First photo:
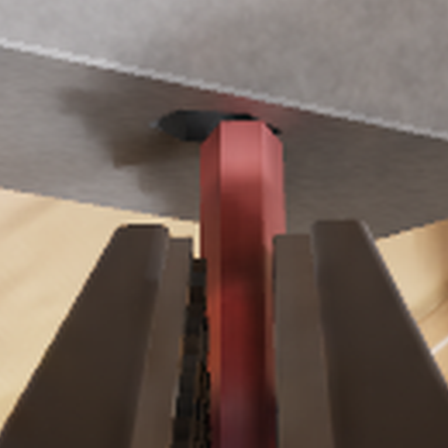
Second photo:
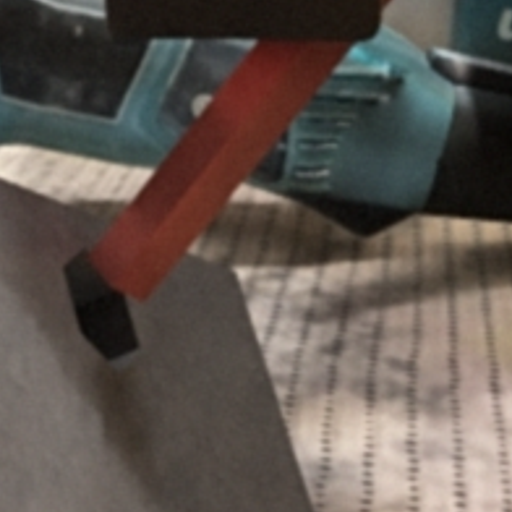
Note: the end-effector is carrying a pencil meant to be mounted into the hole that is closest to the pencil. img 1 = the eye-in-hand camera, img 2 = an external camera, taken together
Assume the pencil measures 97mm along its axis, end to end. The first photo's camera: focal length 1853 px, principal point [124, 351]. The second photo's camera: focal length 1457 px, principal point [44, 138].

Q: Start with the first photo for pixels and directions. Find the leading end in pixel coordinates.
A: [241, 145]
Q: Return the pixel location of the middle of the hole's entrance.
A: [215, 128]
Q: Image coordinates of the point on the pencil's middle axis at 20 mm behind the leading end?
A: [243, 320]
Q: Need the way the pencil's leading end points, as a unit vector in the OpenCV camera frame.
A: [0.03, -0.83, 0.56]
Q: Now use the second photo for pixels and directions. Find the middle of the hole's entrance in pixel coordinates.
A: [102, 309]
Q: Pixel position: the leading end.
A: [120, 273]
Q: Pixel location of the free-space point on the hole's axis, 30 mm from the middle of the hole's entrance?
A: [408, 176]
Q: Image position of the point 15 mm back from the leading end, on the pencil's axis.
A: [219, 149]
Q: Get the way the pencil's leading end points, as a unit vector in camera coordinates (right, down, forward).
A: [-0.57, 0.76, 0.33]
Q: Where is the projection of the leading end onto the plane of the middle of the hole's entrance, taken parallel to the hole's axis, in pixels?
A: [101, 282]
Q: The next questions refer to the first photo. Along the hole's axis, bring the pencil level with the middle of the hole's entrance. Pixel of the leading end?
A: [242, 123]
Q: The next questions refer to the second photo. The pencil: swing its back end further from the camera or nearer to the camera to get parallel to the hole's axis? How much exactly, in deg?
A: 2 degrees further
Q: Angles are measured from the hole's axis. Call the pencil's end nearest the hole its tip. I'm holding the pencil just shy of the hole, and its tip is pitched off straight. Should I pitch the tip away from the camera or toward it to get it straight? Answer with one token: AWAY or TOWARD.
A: TOWARD
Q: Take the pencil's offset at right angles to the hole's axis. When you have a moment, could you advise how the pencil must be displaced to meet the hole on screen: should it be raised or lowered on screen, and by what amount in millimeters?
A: Lowered, 2.3 mm
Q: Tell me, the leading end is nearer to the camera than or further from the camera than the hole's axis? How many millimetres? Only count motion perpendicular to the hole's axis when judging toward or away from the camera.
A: 2.2 mm further
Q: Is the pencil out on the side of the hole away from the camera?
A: Yes
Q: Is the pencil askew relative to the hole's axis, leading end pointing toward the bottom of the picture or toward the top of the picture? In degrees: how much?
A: 25 degrees down
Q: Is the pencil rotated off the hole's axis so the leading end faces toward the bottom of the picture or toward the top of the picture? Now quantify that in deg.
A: 25 degrees down
